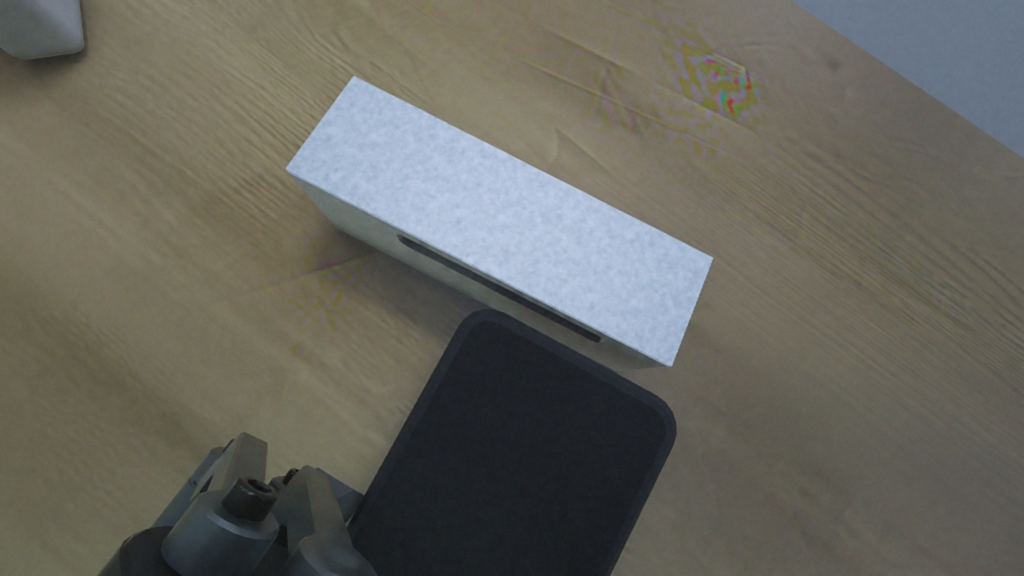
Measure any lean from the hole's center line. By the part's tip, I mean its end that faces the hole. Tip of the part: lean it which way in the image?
Left
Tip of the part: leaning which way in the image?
Right
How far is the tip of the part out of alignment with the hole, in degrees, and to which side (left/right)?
2 degrees, right
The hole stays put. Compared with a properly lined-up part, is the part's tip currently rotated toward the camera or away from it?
The tip is rotated 9° toward the camera.
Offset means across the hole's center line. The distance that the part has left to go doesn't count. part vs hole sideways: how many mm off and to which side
35 mm, right
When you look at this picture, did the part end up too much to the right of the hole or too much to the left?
right
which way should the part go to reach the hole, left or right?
left
